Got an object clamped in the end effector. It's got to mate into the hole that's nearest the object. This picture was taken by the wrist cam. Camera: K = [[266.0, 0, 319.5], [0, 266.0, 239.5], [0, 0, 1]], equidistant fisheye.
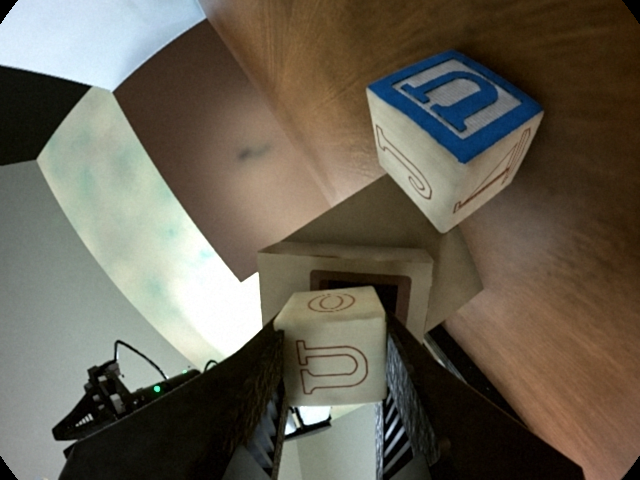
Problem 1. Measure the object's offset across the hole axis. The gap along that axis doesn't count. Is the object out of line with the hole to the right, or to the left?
left

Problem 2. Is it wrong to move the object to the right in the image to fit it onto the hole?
No

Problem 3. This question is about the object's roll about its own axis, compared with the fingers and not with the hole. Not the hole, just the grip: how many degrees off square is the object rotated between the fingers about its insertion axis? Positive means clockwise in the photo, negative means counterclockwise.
-8°

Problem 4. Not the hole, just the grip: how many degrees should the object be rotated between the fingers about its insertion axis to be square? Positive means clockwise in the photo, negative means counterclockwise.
8°

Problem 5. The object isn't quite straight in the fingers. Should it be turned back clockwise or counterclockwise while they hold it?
It should be turned back clockwise, 8 degrees.

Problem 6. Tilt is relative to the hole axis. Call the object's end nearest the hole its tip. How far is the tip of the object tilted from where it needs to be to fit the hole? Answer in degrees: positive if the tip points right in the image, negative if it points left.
-7°

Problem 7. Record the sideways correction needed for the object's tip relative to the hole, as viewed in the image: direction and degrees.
Right, 7°

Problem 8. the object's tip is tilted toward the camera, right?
no

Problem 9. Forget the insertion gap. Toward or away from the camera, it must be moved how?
Toward the camera

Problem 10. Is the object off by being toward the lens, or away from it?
Away from the lens, 2 mm.

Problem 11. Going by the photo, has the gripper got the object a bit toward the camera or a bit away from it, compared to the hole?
A bit away from the camera, 2 mm.

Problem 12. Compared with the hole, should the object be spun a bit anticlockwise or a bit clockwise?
clockwise

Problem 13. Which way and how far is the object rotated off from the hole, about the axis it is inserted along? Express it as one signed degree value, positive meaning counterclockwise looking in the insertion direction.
+8°

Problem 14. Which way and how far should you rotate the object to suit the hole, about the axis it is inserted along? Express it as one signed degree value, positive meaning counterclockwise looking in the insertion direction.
-8°
